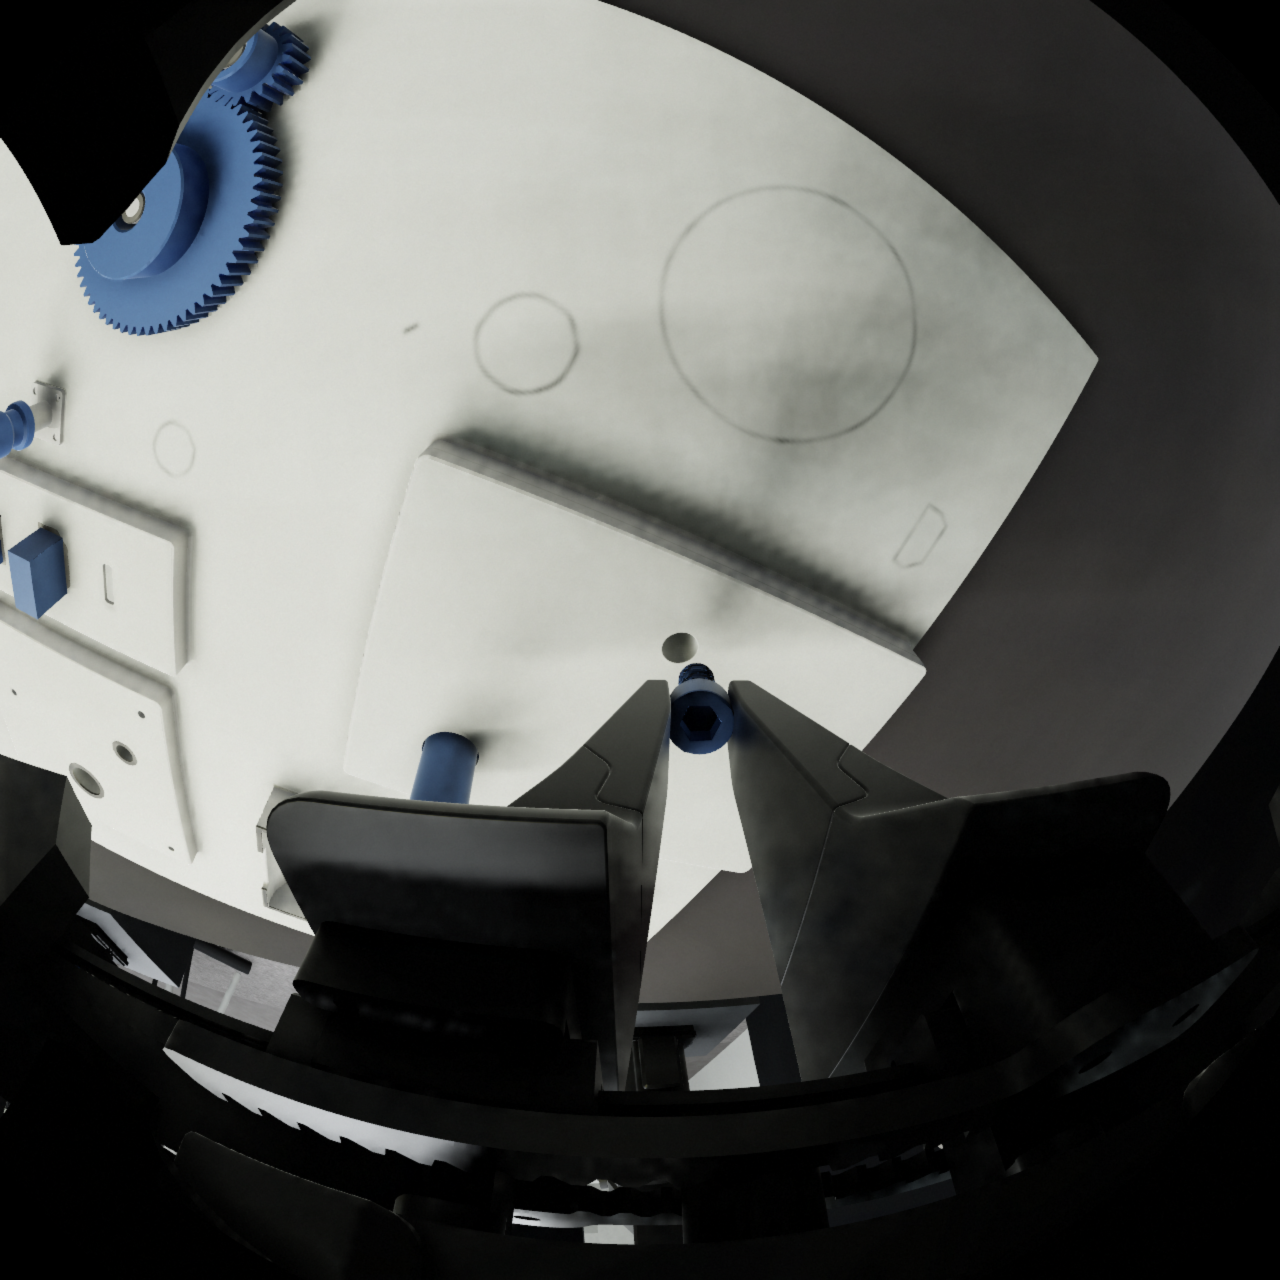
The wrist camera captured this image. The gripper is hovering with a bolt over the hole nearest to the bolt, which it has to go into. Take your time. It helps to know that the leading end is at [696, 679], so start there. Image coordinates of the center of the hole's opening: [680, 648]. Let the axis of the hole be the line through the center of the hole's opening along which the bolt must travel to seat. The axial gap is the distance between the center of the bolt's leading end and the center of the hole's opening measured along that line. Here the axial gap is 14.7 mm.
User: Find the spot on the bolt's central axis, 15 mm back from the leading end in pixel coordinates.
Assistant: [698, 700]

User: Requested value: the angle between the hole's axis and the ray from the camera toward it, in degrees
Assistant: 35

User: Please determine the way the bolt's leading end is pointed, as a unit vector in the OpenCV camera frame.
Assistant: [0.07, -0.22, 0.97]

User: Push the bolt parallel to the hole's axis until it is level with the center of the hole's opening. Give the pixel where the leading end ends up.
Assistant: [686, 643]

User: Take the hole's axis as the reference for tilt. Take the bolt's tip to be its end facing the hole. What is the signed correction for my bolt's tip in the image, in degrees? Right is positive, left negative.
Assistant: -3°

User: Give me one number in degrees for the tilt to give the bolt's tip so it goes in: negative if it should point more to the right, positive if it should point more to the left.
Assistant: +3°

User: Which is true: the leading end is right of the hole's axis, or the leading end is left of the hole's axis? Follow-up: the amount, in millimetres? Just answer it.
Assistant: 2 mm right

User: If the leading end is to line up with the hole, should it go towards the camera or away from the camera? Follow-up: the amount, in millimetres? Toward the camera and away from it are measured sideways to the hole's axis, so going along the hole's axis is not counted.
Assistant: 1 mm away

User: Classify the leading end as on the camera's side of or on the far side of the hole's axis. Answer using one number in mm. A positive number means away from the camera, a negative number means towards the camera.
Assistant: -1

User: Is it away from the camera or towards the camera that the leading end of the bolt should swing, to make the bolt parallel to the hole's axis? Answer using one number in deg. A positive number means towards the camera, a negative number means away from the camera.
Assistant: 22

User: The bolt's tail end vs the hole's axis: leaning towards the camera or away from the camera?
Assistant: Towards
